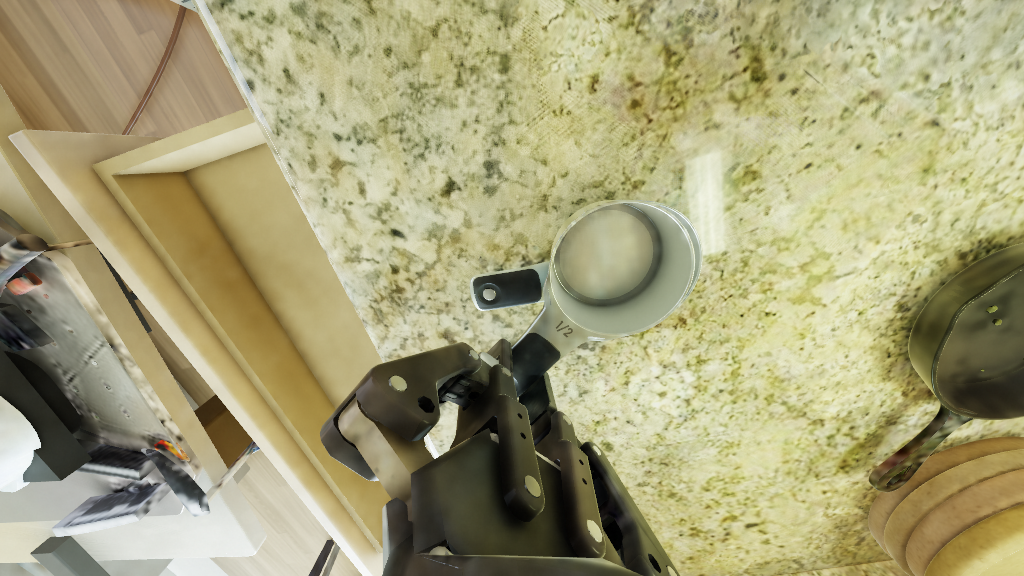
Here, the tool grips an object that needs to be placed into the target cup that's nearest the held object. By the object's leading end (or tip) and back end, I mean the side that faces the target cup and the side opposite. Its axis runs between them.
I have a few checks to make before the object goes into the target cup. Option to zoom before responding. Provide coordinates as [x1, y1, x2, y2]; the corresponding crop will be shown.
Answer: [440, 10, 800, 370]
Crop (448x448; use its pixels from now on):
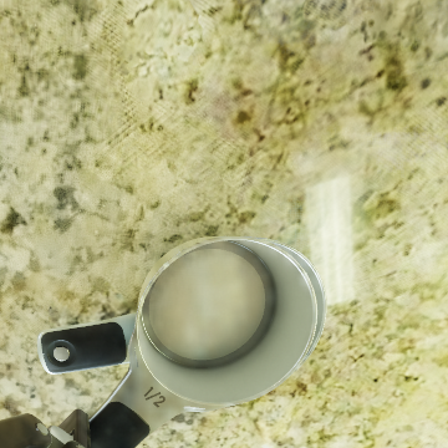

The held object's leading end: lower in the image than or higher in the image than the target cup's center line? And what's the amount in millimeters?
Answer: 11.5 mm higher

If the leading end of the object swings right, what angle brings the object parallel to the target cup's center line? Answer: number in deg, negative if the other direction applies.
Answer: -2.3

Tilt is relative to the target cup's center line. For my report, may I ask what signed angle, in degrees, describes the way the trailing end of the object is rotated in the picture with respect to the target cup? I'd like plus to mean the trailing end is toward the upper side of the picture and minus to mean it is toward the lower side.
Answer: +2.3°

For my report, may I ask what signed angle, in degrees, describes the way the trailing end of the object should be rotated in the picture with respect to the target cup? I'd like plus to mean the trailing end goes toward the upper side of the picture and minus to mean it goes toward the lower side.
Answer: -2.3°

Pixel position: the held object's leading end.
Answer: [206, 306]

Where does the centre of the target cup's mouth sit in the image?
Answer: [240, 323]

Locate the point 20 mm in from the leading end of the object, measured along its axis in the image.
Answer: [216, 318]

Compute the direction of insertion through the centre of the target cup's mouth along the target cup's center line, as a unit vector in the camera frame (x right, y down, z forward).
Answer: [0.02, -0.38, 0.92]

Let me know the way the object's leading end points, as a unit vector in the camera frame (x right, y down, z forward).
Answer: [0.06, -0.34, 0.94]

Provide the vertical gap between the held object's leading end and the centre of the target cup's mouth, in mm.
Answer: 8.0

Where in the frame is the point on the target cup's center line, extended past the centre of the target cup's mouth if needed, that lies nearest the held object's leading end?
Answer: [245, 329]

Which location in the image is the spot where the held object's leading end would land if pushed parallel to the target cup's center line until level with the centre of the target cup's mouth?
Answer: [201, 302]

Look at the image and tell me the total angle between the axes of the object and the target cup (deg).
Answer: 3.3
